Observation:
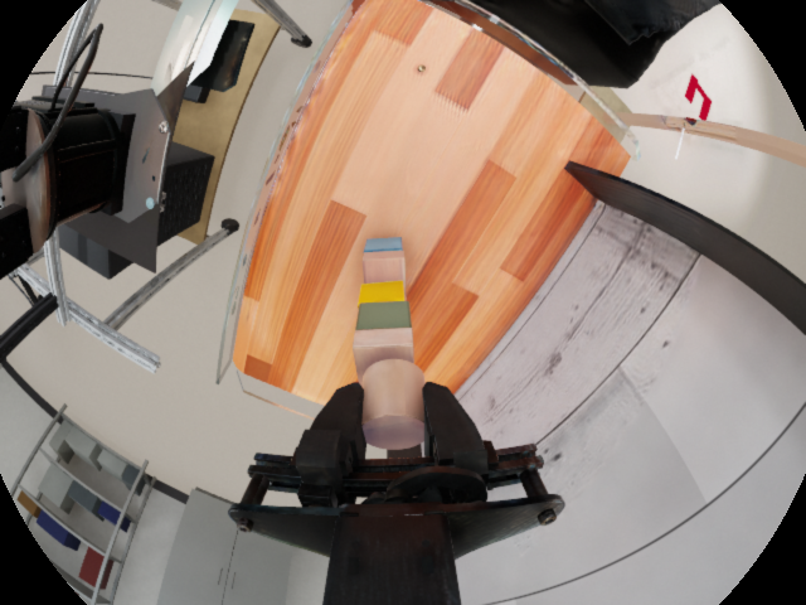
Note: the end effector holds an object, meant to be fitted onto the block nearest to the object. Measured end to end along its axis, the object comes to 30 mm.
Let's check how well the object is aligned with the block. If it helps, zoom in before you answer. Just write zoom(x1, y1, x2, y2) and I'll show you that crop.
zoom(320, 310, 490, 480)
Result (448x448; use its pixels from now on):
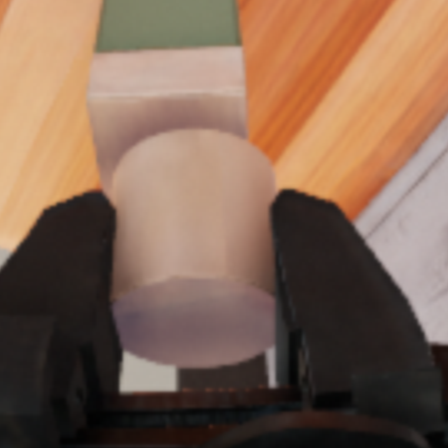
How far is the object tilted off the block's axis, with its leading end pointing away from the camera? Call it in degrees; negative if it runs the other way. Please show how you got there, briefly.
If it were straight, the object would be seen about 45° from end-on
It's seen about 49° from end-on
Its tail end leans 49 - 45 = 4° away from the camera, so its leading end points toward the camera
=> -4
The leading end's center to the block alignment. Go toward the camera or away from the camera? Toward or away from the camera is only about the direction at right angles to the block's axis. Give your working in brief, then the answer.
Leading end at (194, 183), block at (171, 153)
Gap along the axis ≈ 11.1 mm
Pushed straight on, it lands at (194, 141)
Its miss has a component of 11.9 px toward the camera
Scale that way ≈ 3.84 px/mm
Offset = 11.9 / 3.84 = 3.1 mm
=> away
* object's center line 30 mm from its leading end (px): (196, 327)
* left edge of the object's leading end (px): (113, 181)
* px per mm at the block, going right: 5.2
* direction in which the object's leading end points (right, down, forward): [-0.03, -0.57, 0.82]
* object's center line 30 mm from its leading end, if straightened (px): (196, 319)
